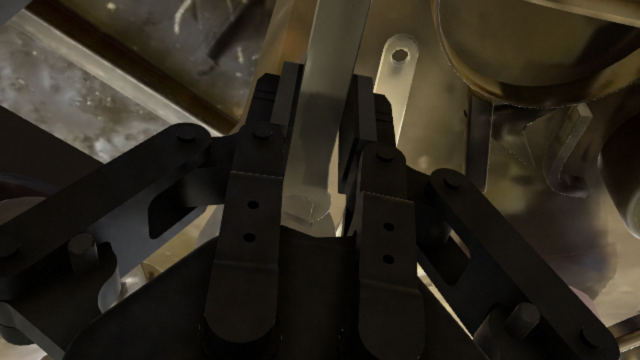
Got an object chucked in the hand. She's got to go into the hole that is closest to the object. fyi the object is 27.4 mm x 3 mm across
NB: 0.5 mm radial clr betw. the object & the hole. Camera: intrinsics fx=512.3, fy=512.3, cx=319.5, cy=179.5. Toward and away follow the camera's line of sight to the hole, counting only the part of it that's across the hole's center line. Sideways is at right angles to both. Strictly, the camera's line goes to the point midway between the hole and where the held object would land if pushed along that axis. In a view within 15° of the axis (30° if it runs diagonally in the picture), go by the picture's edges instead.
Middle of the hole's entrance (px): (284, 214)
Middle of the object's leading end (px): (294, 217)
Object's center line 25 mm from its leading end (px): (303, 176)
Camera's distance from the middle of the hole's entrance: 22.6 cm
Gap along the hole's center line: 5.6 mm
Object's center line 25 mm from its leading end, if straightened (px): (323, 180)
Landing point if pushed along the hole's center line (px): (288, 224)

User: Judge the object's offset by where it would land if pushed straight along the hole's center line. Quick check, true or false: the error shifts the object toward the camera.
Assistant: True

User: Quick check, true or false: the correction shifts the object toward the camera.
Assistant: False

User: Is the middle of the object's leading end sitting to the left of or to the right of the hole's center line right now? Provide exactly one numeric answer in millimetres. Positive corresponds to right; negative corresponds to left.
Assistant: 4.0

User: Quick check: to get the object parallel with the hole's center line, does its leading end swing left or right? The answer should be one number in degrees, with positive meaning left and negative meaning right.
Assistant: 16

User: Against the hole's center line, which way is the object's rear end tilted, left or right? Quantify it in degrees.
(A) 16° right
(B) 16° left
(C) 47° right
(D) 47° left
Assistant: B

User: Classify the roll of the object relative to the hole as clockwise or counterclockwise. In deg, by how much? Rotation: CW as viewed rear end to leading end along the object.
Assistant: 1° clockwise

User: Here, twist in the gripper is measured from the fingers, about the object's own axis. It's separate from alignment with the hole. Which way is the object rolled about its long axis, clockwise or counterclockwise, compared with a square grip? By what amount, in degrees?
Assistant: 1° clockwise

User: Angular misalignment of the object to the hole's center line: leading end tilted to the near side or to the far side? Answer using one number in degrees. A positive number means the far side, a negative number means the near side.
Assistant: 11

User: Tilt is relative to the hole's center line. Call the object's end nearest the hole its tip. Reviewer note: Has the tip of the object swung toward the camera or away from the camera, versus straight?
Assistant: The tip has swung 11° away from the camera.
